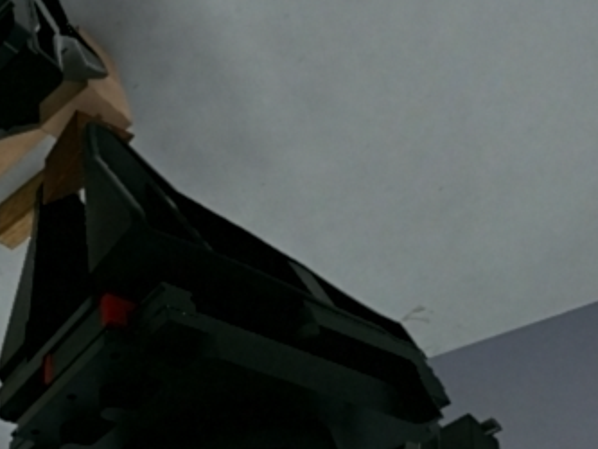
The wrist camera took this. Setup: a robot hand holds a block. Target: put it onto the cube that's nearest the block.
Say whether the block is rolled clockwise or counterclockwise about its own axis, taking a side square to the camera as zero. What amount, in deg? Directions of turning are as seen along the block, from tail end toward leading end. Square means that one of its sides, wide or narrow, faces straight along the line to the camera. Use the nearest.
32.0 degrees clockwise

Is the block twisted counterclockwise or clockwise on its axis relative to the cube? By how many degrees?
17.8 degrees counterclockwise

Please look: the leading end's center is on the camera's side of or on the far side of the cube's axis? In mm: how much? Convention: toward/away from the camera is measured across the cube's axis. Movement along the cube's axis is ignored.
0.2 mm to the camera's side

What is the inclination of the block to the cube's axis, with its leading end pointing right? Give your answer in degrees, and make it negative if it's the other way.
2.9
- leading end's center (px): (88, 146)
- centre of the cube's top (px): (87, 126)
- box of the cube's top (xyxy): [39, 85, 134, 163]
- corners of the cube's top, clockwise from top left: (39, 127), (89, 85), (134, 124), (85, 163)
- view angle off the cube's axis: 36.1 degrees
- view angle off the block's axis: 37.9 degrees
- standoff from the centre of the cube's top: 14.8 mm
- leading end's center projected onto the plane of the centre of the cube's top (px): (85, 126)
